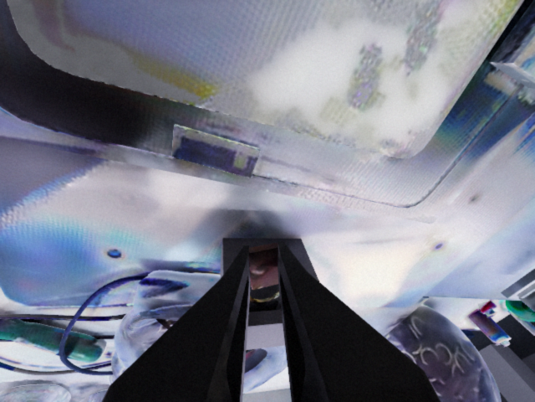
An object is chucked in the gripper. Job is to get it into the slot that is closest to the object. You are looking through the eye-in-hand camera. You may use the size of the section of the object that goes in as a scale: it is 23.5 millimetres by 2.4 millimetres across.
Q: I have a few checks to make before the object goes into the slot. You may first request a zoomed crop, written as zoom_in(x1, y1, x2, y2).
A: zoom_in(190, 220, 310, 340)
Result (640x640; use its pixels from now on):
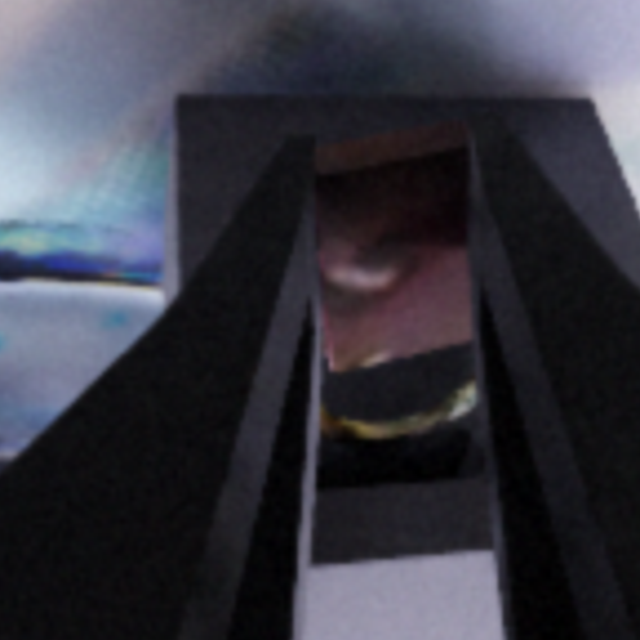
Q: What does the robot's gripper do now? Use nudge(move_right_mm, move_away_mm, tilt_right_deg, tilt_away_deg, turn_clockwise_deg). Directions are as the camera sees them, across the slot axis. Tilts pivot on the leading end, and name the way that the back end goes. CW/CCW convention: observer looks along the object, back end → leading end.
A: nudge(-3.4, -3.8, 11, 3, 4)
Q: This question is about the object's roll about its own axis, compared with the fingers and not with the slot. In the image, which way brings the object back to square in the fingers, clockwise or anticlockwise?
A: clockwise
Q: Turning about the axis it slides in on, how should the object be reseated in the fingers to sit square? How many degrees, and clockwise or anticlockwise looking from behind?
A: 13 degrees clockwise
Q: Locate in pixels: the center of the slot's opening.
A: [365, 459]
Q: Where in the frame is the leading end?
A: [403, 436]
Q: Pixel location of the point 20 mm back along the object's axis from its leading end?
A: [399, 327]
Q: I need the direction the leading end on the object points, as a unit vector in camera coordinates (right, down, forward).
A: [0.02, 0.83, 0.55]
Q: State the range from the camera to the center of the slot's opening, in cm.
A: 14.5 cm
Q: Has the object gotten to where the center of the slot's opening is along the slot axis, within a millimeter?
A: Yes
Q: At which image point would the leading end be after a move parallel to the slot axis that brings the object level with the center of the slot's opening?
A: [402, 439]
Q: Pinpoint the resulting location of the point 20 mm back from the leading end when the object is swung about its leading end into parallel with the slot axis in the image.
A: [435, 327]
